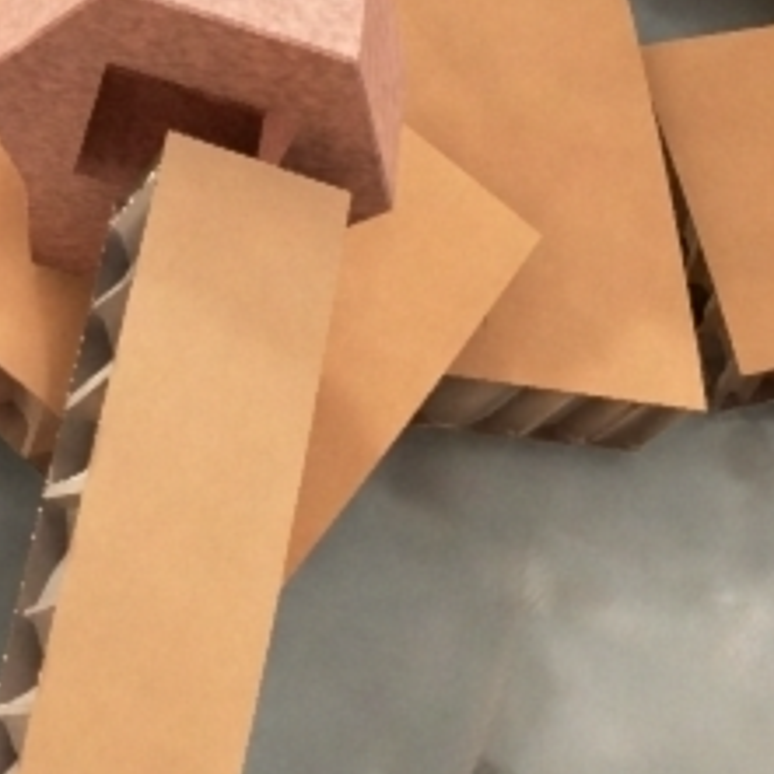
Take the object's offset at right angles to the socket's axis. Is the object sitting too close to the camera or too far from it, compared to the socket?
Too far
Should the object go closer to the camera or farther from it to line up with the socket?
Closer
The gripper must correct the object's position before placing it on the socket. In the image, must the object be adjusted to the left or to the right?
To the left
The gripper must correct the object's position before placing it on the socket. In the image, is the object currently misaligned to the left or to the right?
To the right
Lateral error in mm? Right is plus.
7.7 mm
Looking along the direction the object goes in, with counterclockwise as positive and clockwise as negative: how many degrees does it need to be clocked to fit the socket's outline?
6.3°
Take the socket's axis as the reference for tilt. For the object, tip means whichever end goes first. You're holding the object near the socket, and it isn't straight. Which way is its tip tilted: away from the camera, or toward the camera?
toward
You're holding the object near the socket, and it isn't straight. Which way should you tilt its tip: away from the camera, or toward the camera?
away
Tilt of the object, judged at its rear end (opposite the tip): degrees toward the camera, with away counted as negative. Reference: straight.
-10.3°
